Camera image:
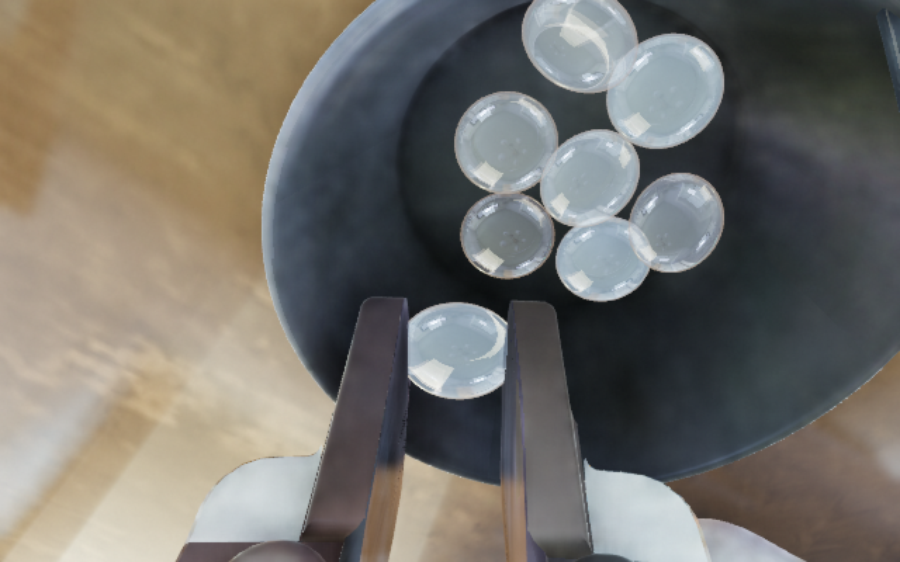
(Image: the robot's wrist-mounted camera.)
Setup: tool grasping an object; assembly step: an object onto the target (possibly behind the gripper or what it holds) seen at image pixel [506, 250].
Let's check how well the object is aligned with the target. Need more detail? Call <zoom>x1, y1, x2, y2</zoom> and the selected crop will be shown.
<zoom>310, 150, 590, 430</zoom>
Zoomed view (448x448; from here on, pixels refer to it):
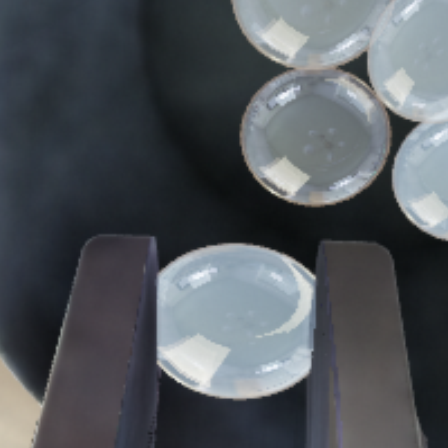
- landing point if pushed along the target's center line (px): (253, 177)
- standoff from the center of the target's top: 24 mm
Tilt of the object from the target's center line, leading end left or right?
left
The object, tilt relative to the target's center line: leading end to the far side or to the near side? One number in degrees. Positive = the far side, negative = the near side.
-8
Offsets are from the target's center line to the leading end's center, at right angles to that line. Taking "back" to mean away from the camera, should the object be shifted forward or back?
forward
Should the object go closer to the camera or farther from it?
Closer
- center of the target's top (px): (314, 159)
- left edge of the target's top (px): (267, 156)
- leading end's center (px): (237, 297)
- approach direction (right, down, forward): [0.10, -0.54, 0.84]
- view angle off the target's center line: 30 degrees
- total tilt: 9 degrees
